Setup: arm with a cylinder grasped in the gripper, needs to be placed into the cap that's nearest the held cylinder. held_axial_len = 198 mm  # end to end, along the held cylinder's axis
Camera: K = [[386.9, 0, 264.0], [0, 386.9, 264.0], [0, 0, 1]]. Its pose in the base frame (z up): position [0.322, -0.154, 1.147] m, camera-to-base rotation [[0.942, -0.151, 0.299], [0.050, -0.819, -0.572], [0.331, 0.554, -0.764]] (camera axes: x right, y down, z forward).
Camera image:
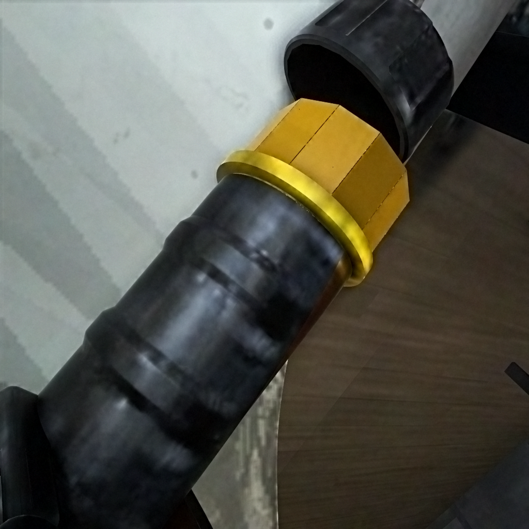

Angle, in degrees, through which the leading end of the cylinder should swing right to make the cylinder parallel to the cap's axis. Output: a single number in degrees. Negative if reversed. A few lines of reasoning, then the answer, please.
Leading end at x=338, y=165
50 mm back along its center line: x=232, y=296
If it were straight, that would be at x=219, y=286
The difference has a component of 14.2 px right
At about 3.59 px/mm, that's 14.2 / 3.59 = 4.0 mm
Its tail end leans asin(4.0 / 50) = 5° that way, so its leading end points left
Answer: +5
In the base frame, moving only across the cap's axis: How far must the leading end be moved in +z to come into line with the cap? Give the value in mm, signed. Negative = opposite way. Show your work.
Move right ≈ -11.0 mm, along [0.59, -0.59, 0.55]
Move away from the camera ≈ 10.3 mm, along [0.20, -0.55, -0.81]
z: -11.0 × 0.55 + 10.3 × -0.81 = -14.4 mm
Answer: -14.4
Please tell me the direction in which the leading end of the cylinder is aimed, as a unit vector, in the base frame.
[0.76, 0.52, -0.40]
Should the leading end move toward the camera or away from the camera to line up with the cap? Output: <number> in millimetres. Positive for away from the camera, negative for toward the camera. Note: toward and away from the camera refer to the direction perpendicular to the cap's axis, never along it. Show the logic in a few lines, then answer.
Leading end at x=338, y=165, cap at x=340, y=111
Gap along the axis ≈ 16.6 mm
Pushed straight in, it lands at x=376, y=126
Its miss has a component of 16.2 px toward the camera
Scale that way ≈ 1.57 px/mm
Offset = 16.2 / 1.57 = 10.3 mm
Answer: +10.3
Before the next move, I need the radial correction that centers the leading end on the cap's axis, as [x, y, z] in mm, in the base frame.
[-4.4, 0.8, -14.4]
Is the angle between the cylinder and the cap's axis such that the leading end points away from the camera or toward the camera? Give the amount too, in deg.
Away, 11°
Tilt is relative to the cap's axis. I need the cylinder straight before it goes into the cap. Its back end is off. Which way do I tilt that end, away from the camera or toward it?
Away from the camera.
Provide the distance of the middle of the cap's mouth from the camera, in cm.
13.6 cm
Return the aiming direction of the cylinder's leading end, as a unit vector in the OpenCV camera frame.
[0.61, -0.76, 0.23]
